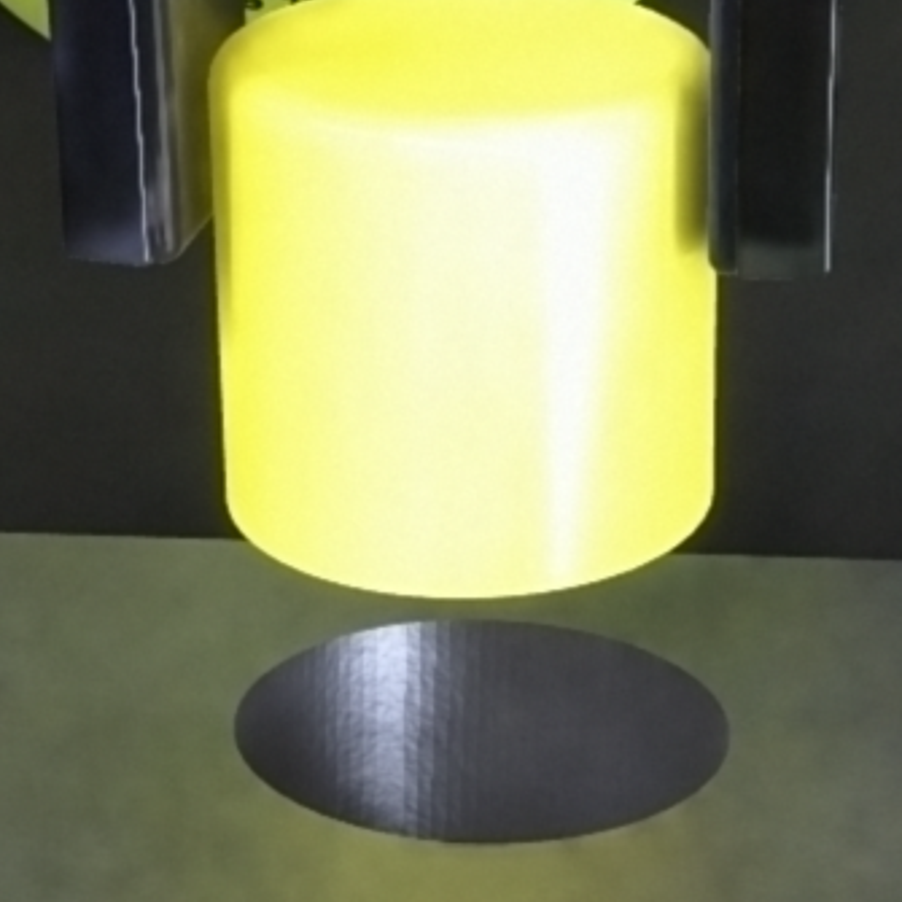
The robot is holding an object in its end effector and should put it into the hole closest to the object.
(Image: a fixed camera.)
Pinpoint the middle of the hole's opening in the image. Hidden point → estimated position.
(484, 723)

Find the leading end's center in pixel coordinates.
(471, 488)

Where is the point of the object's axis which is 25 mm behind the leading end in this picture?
(465, 114)

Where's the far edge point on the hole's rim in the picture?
(486, 619)

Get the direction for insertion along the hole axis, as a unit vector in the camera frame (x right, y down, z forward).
[-0.06, 0.93, 0.37]

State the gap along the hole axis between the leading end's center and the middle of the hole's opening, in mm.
16 mm

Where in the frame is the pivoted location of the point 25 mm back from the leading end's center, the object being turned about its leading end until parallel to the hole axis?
(482, 108)

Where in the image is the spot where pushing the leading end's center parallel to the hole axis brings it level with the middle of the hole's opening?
(465, 714)

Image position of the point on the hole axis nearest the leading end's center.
(491, 496)

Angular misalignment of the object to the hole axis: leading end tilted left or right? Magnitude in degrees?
Right, 2.3°

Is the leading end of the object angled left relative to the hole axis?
No

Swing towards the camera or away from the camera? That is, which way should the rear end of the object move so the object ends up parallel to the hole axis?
Away

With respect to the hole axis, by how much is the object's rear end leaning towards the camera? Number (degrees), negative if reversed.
2.9

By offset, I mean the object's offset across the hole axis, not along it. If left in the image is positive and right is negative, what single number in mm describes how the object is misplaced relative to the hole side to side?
+1 mm

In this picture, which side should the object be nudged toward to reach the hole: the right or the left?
It should be nudged toward the right.
